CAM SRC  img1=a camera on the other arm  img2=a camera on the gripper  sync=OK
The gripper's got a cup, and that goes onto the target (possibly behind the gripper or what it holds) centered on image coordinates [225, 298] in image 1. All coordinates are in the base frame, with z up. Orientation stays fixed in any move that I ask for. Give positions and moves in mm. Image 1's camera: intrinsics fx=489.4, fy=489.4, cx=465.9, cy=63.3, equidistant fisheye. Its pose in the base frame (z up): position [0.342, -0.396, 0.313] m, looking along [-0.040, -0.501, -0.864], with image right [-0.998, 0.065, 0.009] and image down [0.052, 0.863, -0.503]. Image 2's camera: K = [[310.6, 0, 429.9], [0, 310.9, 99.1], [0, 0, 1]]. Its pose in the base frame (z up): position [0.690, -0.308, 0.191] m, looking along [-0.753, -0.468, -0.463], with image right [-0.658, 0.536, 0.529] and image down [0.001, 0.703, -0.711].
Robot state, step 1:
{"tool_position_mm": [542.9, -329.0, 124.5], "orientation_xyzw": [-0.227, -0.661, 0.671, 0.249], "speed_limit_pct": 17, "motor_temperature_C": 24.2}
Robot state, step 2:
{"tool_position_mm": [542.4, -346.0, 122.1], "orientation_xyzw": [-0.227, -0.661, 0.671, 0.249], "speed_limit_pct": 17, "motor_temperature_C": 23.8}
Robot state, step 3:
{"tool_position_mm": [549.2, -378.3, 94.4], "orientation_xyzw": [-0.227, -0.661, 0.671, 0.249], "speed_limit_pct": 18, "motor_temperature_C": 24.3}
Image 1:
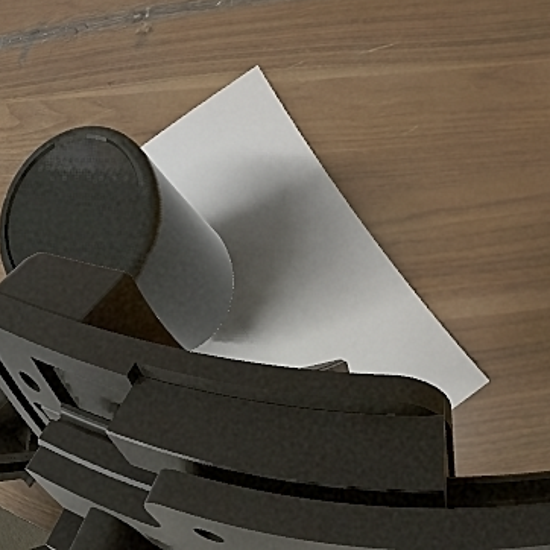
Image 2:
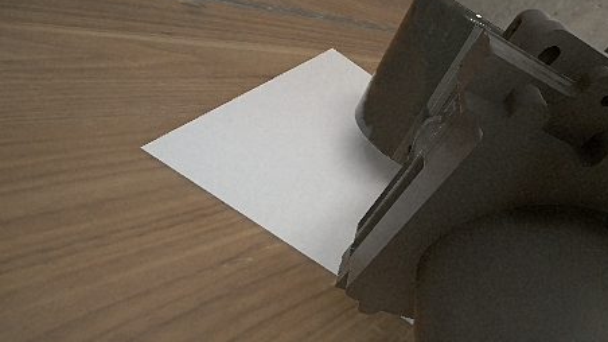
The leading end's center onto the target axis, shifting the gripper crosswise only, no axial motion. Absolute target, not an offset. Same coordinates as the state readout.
[529.3, -374.0, 94.4]
